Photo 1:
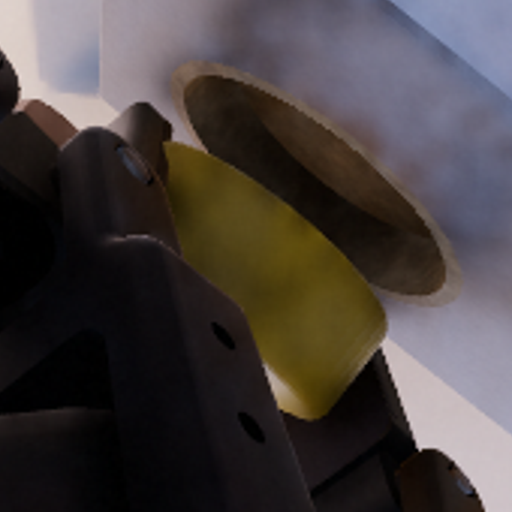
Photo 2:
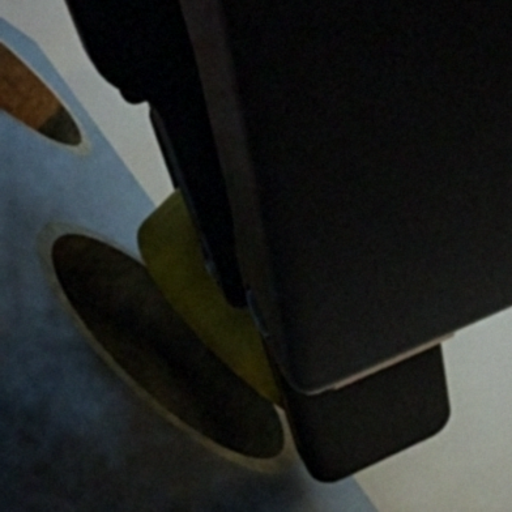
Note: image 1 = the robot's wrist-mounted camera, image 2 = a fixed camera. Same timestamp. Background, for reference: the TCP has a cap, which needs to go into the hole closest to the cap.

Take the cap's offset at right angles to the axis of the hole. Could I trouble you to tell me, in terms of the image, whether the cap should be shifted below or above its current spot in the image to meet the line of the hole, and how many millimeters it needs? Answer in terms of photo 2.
Above, 4.9 mm
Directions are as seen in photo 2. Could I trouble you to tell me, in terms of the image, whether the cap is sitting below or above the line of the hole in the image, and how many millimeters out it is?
Below, 4.9 mm
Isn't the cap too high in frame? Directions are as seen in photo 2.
No
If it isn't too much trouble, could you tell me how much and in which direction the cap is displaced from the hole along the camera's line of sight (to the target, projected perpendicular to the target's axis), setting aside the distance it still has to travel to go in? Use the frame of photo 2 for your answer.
7.8 mm away from the camera
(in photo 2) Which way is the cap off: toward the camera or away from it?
Away from the camera, 7.8 mm.
